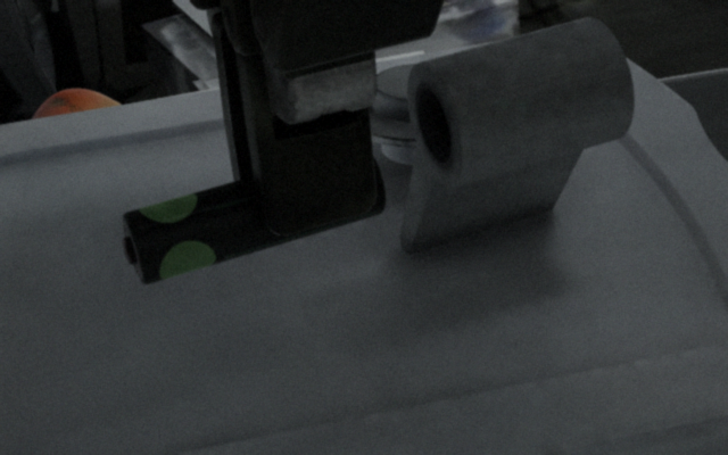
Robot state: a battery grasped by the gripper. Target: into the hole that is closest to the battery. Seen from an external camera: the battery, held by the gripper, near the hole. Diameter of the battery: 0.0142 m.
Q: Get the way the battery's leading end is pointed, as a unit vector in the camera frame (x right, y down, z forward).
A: [0.92, -0.28, 0.29]

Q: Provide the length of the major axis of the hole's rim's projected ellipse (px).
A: 77

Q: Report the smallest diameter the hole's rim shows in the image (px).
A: 27

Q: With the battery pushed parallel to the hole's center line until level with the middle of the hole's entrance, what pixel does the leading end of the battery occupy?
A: [435, 160]

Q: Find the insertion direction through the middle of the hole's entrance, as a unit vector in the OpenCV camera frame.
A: [0.92, -0.28, 0.28]

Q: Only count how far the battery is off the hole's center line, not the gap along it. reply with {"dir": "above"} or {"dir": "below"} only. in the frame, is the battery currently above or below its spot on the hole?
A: {"dir": "below"}

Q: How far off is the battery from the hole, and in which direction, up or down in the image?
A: 6.8 mm down

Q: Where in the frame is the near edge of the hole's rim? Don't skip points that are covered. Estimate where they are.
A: [447, 121]

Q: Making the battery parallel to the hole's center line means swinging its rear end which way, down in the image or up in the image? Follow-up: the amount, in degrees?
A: 0.3 deg up

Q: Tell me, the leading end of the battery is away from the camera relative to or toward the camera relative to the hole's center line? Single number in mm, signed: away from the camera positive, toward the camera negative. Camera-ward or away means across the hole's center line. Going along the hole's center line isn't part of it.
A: 4.4

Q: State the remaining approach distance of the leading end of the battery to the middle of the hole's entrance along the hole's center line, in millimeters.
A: 13.6 mm

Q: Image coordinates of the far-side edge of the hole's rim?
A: [421, 129]

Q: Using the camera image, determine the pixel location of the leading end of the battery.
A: [373, 178]
